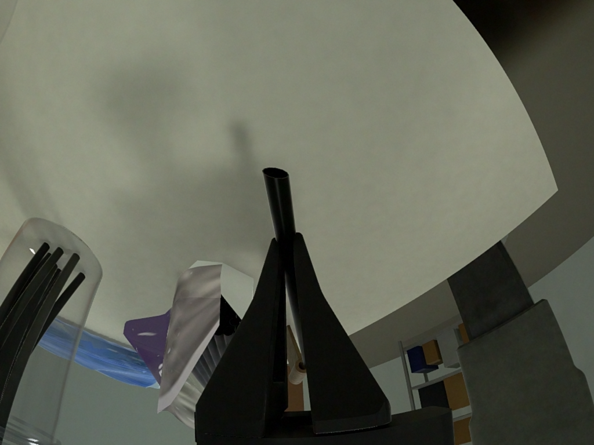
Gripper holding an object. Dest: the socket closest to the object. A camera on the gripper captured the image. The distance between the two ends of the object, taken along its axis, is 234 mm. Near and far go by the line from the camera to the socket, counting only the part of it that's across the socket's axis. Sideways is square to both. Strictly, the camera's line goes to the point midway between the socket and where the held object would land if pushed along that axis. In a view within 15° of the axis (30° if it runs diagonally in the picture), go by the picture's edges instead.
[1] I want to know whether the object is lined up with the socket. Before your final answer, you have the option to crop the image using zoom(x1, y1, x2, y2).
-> zoom(250, 330, 350, 430)
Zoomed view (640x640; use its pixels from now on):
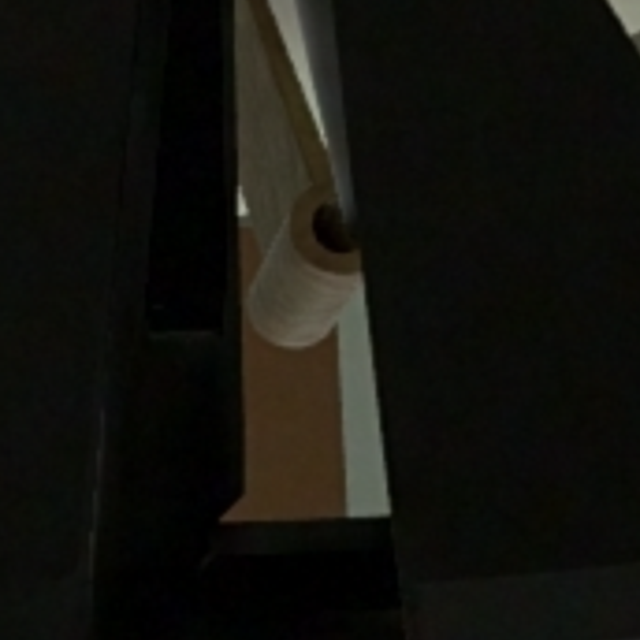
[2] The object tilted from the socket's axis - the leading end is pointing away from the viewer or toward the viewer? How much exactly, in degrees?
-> Can't tell exactly from this view: somewhere between 35 degrees toward and 19 degrees away. I'd look again from closer, or from another side.
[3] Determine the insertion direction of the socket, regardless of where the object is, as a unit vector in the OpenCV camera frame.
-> [-0.14, 0.71, 0.69]
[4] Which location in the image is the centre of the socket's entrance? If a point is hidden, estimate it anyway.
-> (342, 225)
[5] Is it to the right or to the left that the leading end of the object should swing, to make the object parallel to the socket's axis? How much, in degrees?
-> Can't tell exactly from this view: probably between 50 degrees left and 5 degrees right. A closer look or another angle would help.
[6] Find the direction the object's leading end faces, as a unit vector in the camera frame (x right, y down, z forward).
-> [0.08, 0.70, 0.71]
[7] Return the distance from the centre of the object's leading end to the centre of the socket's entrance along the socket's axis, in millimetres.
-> 8
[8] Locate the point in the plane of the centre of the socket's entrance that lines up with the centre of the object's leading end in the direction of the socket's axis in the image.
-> (363, 233)
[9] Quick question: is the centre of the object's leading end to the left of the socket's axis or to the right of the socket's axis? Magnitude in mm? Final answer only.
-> 4 mm right
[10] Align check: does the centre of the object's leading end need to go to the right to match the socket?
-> no
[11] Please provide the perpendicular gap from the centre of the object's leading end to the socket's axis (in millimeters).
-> 4
